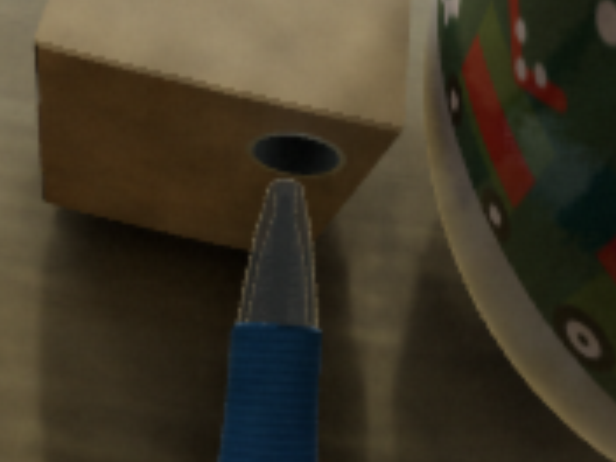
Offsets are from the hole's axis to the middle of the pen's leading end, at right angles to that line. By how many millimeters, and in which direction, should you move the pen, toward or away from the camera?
4.0 mm toward the camera
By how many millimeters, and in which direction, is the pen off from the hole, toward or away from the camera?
4.0 mm away from the camera
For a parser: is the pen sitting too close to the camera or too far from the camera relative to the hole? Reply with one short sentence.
It is too far from the camera.
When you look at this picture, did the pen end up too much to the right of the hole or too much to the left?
left
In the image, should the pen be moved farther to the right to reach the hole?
Yes
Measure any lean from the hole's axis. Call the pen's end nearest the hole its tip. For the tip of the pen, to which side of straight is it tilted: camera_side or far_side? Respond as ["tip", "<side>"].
["tip", "camera_side"]
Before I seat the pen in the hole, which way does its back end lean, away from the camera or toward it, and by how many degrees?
Away from the camera, by 11 degrees.
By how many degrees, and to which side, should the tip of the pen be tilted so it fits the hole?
4° to the right
